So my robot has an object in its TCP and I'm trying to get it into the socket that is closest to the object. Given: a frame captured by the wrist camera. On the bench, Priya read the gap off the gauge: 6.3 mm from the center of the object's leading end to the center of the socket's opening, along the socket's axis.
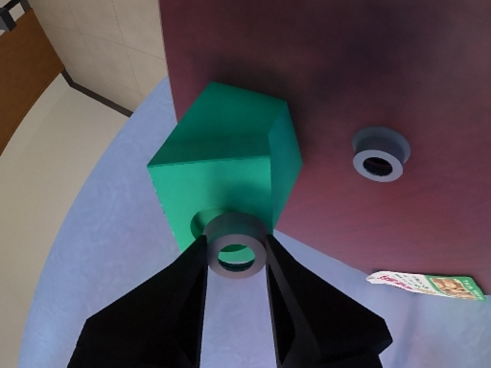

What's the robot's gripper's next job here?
Swing the object's tail end 2 degrees left and 13 degrees away from the camera, pivoting on its leading end. Shift the object 8.0 mm left. Then push it straight in.
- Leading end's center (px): [236, 240]
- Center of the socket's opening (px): [223, 231]
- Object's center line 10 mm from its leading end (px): [236, 252]
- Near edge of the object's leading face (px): [239, 211]
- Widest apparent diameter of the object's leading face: 68 px
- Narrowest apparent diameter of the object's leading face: 54 px
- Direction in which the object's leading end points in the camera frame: [-0.03, -0.38, 0.92]
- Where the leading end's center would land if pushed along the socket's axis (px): [237, 232]
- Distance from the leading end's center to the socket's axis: 8.0 mm
